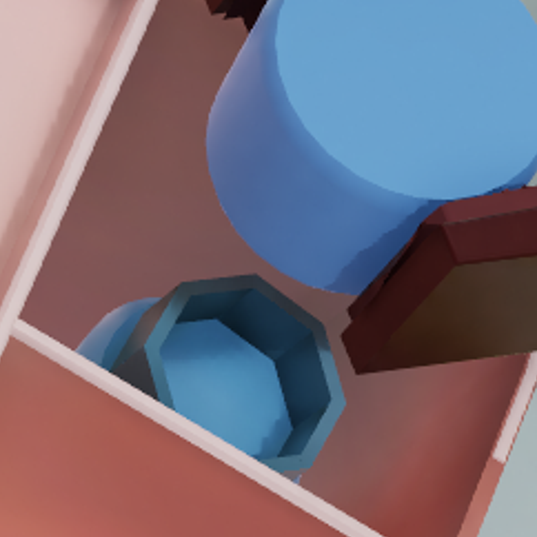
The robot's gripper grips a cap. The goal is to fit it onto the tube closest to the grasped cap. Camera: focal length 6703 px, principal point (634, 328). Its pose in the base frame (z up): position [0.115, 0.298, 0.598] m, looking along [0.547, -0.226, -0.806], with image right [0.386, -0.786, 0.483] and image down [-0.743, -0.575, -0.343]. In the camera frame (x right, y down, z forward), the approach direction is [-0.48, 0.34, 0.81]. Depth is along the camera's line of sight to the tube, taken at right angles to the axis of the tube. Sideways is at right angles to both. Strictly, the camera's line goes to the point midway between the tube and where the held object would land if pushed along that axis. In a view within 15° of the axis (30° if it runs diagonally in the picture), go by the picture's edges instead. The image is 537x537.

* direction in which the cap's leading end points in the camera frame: [-0.37, 0.43, 0.82]
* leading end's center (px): (336, 174)
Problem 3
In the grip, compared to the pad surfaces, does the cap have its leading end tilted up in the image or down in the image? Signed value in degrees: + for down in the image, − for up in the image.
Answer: 0
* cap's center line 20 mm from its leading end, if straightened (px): (438, 91)
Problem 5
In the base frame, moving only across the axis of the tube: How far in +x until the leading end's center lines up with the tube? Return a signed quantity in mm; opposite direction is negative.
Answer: -6.0
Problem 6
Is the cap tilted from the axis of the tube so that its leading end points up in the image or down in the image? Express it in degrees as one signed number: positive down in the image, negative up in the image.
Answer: 8
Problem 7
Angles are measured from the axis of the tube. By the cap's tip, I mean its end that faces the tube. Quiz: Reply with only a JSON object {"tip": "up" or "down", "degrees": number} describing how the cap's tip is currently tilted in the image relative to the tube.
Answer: {"tip": "down", "degrees": 8}
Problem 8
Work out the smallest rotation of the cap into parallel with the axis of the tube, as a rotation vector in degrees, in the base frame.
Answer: [8, -1, 0]
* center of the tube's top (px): (246, 374)
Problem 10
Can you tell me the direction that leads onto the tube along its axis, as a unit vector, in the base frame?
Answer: [0.00, 0.00, -1.00]
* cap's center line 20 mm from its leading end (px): (412, 71)
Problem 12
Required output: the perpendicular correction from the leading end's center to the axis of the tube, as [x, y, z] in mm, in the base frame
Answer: [-6.0, -7.7, 0.0]
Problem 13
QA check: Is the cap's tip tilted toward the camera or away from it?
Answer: The tip is tilted 2° away from the camera.
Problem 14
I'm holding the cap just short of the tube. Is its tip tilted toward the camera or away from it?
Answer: Away from the camera.
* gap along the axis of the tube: 26.9 mm
